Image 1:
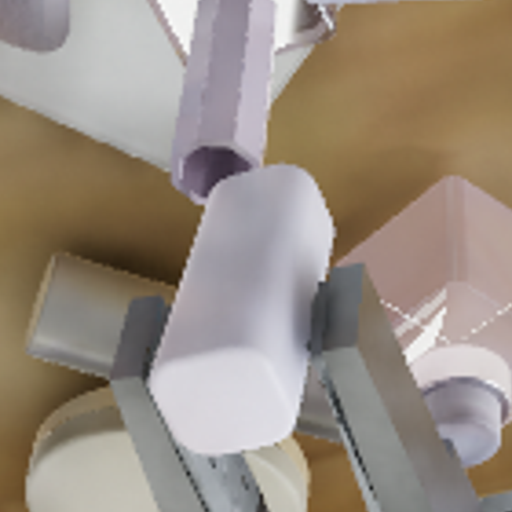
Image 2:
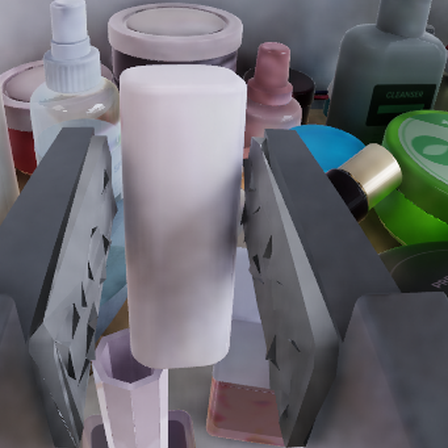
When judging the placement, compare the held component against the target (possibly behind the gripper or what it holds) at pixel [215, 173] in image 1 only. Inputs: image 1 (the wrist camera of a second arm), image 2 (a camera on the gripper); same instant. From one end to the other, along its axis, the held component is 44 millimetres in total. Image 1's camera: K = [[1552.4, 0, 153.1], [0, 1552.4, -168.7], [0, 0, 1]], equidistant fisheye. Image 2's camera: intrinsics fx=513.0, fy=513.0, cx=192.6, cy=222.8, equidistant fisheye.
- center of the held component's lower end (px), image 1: [272, 215]
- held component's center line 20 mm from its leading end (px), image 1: [250, 294]
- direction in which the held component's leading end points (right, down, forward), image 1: [0.20, -0.31, 0.93]
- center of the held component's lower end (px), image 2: [178, 336]
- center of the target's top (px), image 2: [129, 357]
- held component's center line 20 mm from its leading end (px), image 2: [178, 232]
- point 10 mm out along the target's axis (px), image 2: [126, 323]
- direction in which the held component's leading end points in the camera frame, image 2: [-0.02, 0.89, 0.45]
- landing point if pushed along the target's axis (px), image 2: [177, 366]
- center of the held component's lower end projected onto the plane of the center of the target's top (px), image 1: [276, 172]
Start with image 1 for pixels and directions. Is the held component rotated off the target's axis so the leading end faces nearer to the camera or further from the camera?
further
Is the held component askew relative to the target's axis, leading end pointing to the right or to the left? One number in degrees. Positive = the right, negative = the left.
5.3
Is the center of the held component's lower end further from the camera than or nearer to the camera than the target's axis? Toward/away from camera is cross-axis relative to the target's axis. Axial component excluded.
nearer
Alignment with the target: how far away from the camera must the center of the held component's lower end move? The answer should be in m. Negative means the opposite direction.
0.0016
